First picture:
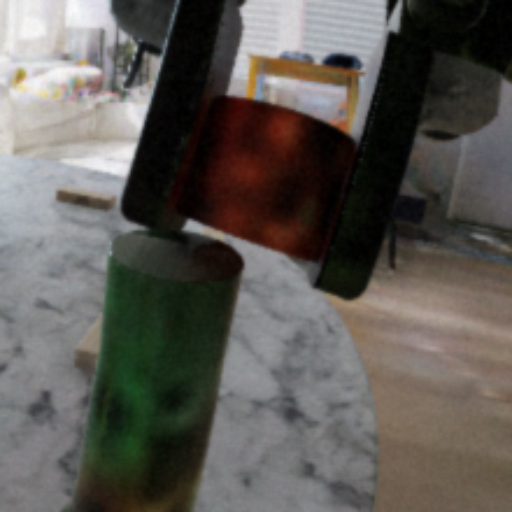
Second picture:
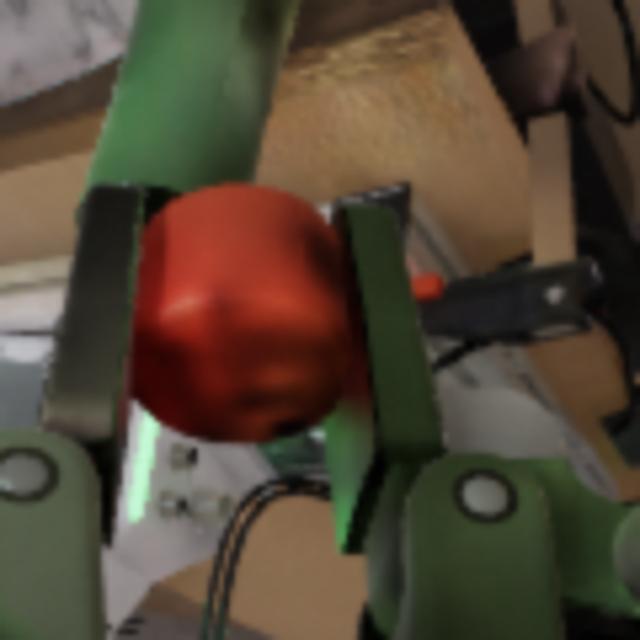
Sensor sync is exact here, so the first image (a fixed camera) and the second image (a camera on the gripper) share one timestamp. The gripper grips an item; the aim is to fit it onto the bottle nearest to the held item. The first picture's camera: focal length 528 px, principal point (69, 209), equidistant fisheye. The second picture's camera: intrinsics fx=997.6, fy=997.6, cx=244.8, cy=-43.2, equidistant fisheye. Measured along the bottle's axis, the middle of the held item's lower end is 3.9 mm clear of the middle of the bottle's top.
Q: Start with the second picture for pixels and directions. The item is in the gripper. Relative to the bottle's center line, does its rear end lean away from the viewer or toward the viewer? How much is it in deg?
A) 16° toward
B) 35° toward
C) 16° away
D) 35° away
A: A
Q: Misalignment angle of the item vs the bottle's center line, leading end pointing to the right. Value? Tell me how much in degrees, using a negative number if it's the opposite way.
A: -7
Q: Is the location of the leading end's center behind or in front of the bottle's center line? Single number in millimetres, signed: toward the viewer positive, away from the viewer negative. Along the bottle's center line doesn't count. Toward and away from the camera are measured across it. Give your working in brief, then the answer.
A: The second picture: leading end at (239, 264), bottle at (157, 236)
The first picture: leading end at (250, 236), bottle at (176, 252)
Let g be the gap along the axis, d the offset away from the second picture's camera, and s the offset to the right in the second picture
s ≈ 10.3 mm
In the second picture it looks 0.9 mm out along the axis: 0.84 g + 0.54 d - 0.03 s = 0.9
In the first picture it looks 3.9 mm out along the axis: 0.93 g - 0.36 d - 0.1 s = 3.9
Solving: g = 3.8 mm, d = -3.7 mm
Answer: 3.7
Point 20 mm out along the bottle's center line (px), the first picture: (191, 122)
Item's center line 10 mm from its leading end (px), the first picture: (270, 173)
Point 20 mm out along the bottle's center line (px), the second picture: (121, 378)
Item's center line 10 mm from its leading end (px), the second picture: (240, 324)
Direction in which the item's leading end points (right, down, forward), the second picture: [-0.02, -0.42, 0.91]
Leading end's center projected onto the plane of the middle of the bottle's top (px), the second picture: (244, 238)
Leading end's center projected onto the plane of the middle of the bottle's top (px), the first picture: (246, 259)
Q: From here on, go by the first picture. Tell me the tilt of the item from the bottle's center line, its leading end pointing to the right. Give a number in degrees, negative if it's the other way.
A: -10
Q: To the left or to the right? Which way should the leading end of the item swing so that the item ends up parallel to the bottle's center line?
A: Right
